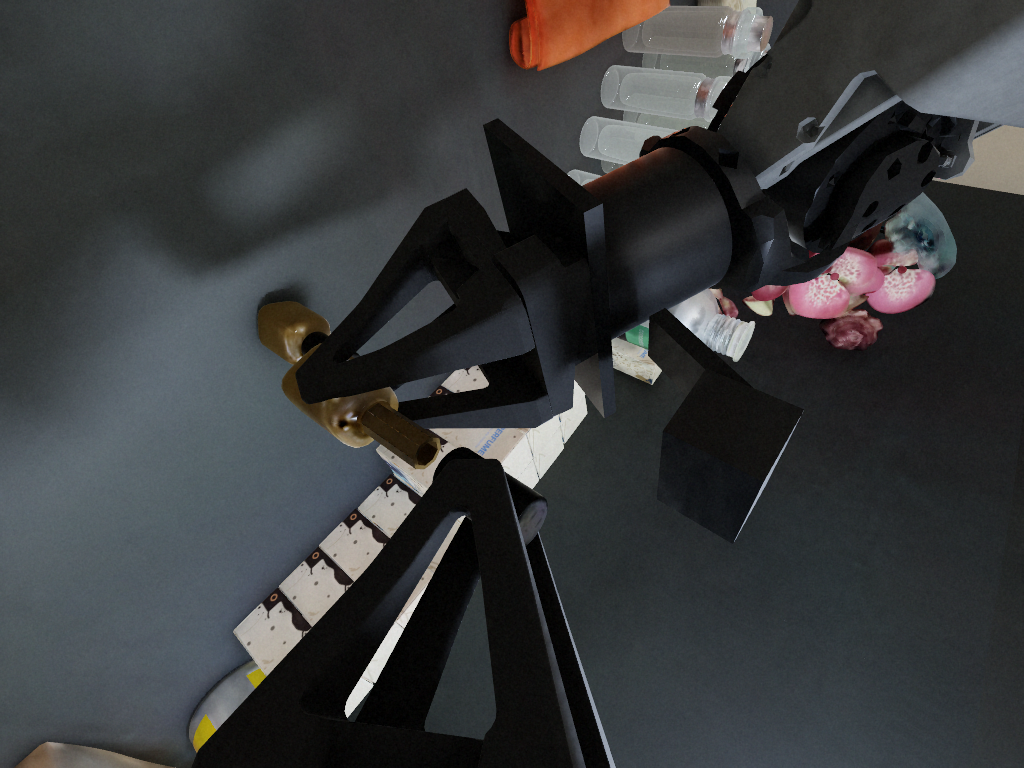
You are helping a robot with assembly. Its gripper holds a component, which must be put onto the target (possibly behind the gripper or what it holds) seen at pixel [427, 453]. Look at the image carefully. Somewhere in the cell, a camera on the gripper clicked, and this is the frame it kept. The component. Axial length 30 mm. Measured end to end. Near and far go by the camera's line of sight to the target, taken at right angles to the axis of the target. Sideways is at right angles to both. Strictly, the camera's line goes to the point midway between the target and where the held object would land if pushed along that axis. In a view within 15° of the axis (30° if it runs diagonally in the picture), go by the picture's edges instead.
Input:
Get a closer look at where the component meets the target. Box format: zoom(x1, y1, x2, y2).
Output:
zoom(350, 350, 550, 550)
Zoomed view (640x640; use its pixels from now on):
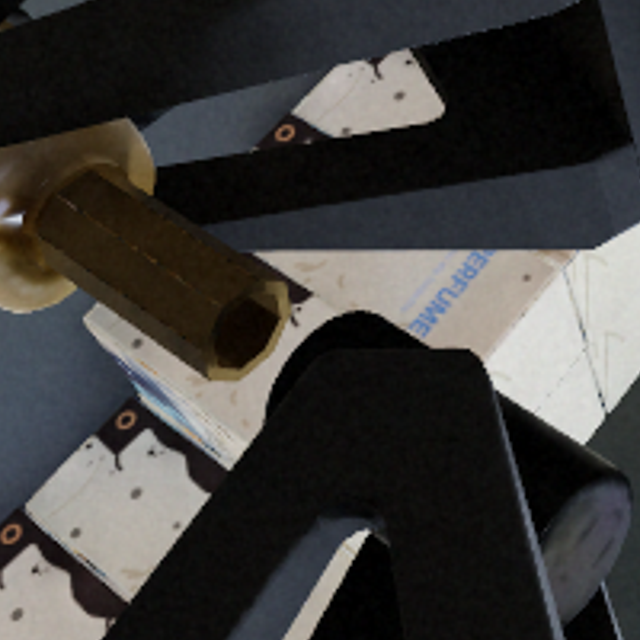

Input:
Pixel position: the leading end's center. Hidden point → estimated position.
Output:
(325, 384)

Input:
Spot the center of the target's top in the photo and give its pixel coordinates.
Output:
(248, 331)

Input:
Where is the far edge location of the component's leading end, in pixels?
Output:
(363, 411)

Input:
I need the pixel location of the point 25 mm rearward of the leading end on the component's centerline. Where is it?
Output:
(534, 530)

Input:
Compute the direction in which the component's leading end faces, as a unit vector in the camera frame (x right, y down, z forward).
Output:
[-0.75, -0.38, 0.54]

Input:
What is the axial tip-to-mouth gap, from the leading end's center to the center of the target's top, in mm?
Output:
14.6 mm

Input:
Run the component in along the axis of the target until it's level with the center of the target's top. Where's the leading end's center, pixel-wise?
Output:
(215, 309)

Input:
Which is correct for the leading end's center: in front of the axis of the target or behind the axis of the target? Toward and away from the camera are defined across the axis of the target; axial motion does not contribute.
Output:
In front

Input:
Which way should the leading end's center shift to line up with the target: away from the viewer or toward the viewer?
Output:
Away

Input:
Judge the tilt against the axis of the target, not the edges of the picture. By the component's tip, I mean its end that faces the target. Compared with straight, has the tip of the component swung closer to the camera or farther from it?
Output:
farther

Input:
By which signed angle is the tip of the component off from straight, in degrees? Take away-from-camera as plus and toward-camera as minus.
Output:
+3°
